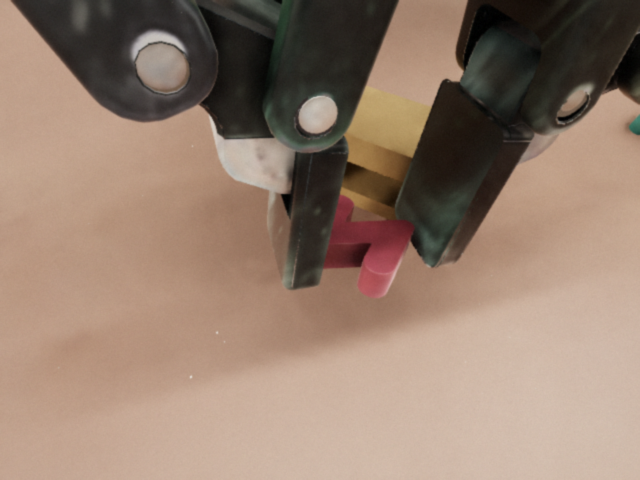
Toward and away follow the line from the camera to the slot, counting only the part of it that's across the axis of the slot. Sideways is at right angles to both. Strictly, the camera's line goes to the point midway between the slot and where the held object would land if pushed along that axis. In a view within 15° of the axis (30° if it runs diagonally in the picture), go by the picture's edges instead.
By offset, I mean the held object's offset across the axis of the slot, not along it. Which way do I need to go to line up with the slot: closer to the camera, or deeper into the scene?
Closer to the camera.
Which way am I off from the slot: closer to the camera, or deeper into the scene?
Deeper into the scene.
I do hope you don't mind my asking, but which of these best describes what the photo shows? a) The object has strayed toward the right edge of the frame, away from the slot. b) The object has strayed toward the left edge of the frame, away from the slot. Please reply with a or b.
a
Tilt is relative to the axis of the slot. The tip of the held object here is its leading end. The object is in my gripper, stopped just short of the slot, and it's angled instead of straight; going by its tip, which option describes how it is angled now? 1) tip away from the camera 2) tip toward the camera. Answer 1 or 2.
1
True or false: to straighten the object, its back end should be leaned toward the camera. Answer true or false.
false
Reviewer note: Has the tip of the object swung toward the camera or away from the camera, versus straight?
The tip has swung 3.0° away from the camera.
